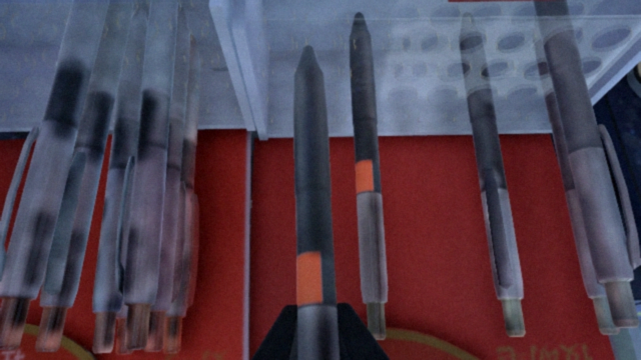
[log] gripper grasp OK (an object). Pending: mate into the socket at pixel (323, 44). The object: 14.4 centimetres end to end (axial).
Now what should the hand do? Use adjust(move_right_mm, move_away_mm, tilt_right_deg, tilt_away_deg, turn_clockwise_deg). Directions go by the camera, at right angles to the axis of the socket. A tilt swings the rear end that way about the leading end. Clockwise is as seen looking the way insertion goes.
adjust(5.6, 2.8, -1, 5, 0)

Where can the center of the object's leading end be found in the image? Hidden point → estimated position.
(308, 47)

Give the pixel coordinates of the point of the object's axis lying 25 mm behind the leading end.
(309, 104)

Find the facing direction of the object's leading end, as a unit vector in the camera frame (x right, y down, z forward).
[-0.04, -0.87, 0.49]

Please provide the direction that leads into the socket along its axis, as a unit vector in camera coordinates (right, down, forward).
[-0.03, -0.91, 0.40]

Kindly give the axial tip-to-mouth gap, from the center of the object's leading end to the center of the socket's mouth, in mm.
3.4

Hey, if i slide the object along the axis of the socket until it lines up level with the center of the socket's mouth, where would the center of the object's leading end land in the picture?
(307, 39)

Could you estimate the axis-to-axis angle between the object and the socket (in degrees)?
5
